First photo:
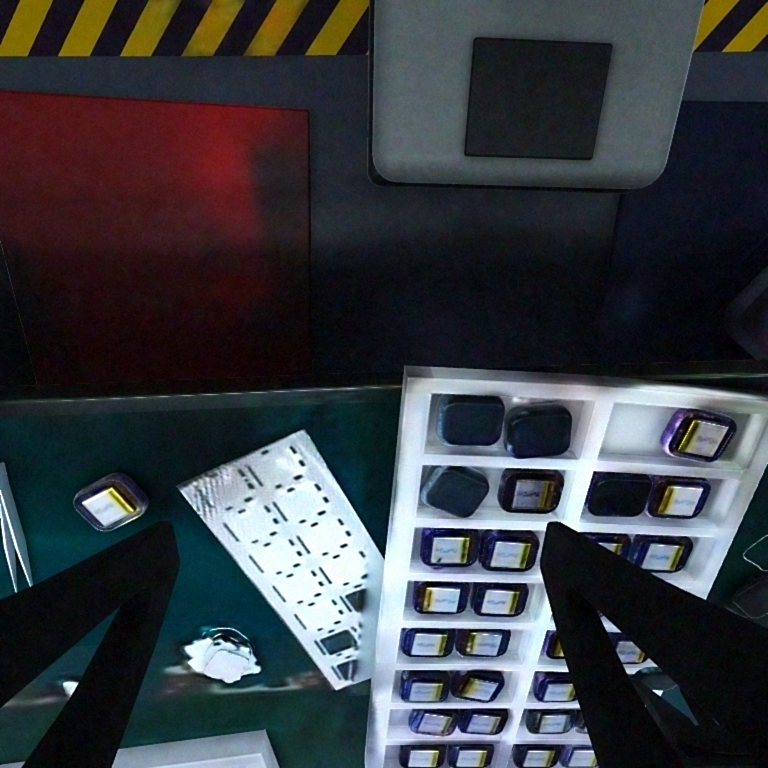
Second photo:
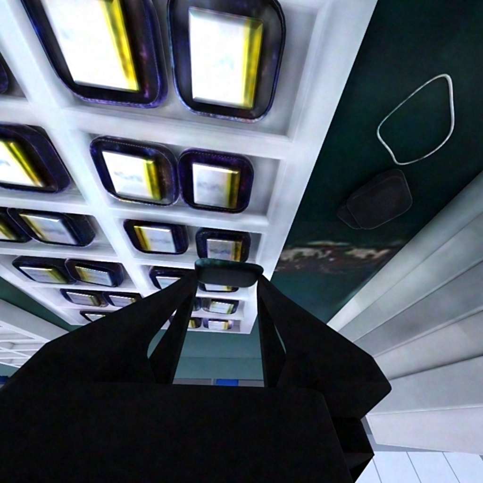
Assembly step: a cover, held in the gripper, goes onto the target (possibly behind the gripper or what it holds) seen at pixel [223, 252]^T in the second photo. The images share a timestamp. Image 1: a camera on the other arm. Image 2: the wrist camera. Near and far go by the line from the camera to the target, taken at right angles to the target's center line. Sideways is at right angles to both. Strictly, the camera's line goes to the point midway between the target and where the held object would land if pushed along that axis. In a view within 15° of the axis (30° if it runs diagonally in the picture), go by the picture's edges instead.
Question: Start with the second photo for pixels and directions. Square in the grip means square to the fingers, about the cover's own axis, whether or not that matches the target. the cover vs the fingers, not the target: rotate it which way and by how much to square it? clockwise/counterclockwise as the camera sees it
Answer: counterclockwise, 8°

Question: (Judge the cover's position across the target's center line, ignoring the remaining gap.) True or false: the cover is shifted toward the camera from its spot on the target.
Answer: True

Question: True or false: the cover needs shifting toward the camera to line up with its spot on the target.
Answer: False

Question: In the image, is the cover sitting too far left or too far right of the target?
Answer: Right

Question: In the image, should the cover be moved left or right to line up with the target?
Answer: Left

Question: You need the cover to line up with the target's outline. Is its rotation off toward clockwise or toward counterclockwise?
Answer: It's off toward clockwise.

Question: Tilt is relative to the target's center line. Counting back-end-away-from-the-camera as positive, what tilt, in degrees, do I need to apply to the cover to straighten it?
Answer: -14 degrees

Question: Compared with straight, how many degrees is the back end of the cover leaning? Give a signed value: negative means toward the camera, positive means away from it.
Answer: +14°
